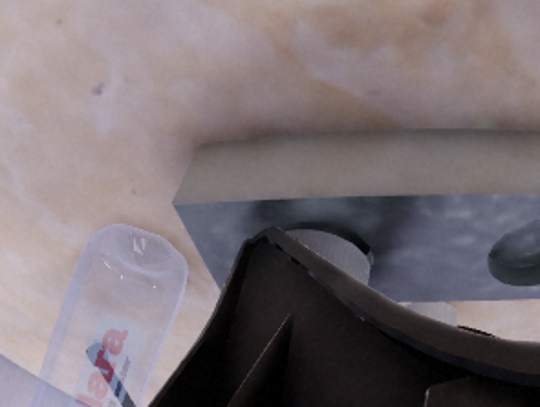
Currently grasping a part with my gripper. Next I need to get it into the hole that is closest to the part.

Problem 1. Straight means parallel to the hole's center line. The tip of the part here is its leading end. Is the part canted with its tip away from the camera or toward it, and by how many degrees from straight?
Tip toward the camera, 4°

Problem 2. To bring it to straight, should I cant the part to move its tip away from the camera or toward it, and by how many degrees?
Tip away from the camera, 4°

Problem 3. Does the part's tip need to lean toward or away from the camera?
It needs to lean away from the camera.

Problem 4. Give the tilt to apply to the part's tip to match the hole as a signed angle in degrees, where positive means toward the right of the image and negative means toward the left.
-5°

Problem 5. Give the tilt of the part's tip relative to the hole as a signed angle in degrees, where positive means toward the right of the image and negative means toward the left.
+5°

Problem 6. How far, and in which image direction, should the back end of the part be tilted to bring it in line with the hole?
5° to the right
